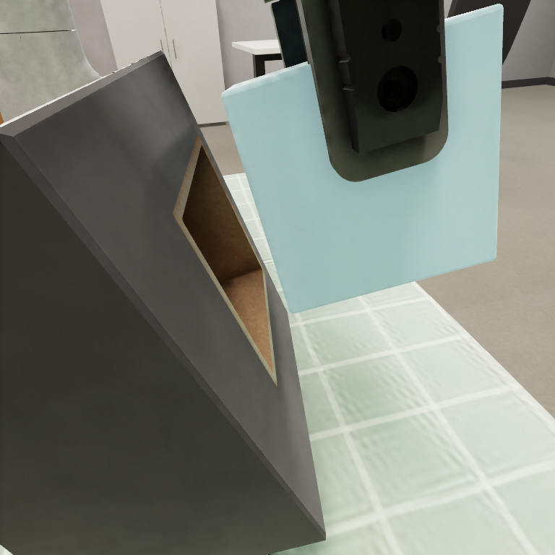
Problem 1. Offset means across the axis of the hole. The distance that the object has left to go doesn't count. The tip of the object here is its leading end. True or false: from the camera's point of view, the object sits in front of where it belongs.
True
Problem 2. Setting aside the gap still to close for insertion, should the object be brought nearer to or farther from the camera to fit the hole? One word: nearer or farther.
farther
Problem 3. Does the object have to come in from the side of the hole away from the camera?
No
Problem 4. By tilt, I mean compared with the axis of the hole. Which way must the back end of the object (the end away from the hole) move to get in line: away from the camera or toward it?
Toward it
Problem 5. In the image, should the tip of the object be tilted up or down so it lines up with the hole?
down
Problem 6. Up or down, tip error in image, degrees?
Up 4°
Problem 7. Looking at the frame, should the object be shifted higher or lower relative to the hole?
Lower
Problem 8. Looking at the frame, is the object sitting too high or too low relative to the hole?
Too high
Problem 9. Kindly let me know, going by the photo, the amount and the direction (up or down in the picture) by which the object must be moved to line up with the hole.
Down, 14 mm
